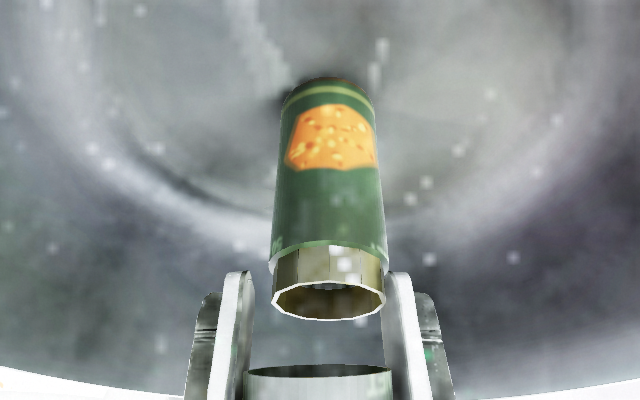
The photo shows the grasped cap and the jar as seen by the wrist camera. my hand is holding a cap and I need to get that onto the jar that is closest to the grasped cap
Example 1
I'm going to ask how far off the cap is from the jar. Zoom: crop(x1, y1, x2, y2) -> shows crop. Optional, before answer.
crop(190, 110, 480, 400)
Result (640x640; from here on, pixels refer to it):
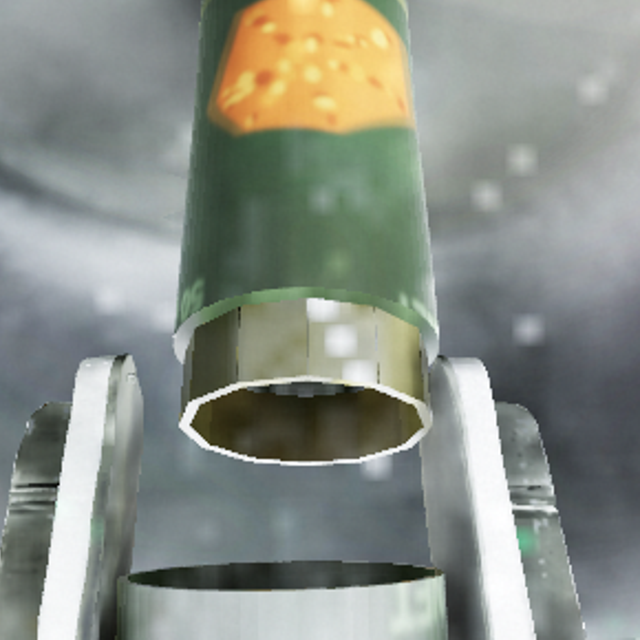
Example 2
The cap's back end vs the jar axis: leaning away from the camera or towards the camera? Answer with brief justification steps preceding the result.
If it were straight, the cap would be seen about 79° from end-on
It's seen about 95° from end-on
Its back end leans 95 - 79 = 16° away from the camera, so its leading end points towards the camera
Final answer: away
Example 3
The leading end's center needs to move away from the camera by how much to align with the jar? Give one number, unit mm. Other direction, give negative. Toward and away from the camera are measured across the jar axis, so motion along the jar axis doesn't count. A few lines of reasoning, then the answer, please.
Leading end at [281, 573], jar at [306, 427]
Gap along the axis ≈ 20.7 mm
Pushed straight on, it lands at [284, 411]
Its miss has a component of 15.6 px towards the camera
Scale that way ≈ 2.52 px/mm
Offset = 15.6 / 2.52 = 6.2 mm
Final answer: 6.2
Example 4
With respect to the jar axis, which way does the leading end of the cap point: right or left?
left
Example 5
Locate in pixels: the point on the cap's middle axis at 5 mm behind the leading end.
[282, 618]
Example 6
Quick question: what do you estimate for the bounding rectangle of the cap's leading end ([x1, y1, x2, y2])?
[118, 560, 443, 591]
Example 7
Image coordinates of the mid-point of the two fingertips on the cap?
[282, 362]
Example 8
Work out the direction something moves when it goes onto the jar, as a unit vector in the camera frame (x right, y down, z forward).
[0.01, -0.83, 0.56]
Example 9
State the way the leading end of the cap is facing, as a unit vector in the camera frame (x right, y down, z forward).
[-0.02, -0.95, 0.32]
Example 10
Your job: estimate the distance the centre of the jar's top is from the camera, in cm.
12.9 cm
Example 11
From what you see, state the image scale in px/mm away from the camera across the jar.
2.4
